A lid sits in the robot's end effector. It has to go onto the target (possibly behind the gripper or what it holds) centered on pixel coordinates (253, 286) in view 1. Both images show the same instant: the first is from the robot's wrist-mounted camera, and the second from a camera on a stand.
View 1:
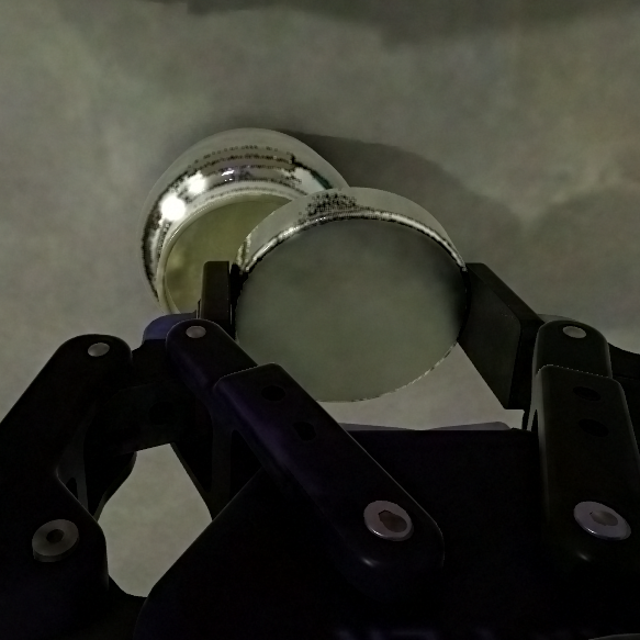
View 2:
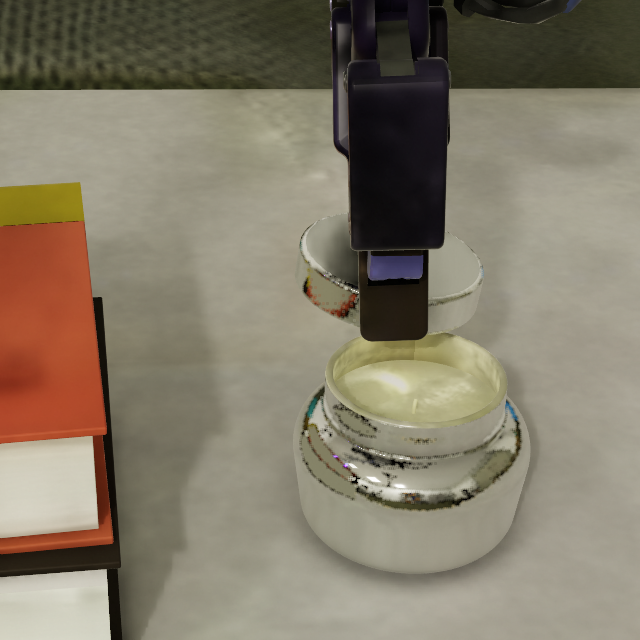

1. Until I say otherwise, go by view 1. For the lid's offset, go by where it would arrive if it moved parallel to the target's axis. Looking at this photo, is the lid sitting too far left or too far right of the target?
It's sitting too far right.
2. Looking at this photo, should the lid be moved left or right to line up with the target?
It should be moved left.
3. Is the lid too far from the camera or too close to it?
Too close to the camera, by 4.9 mm.
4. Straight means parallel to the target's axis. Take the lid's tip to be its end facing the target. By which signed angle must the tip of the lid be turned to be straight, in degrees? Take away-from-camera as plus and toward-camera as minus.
+7°
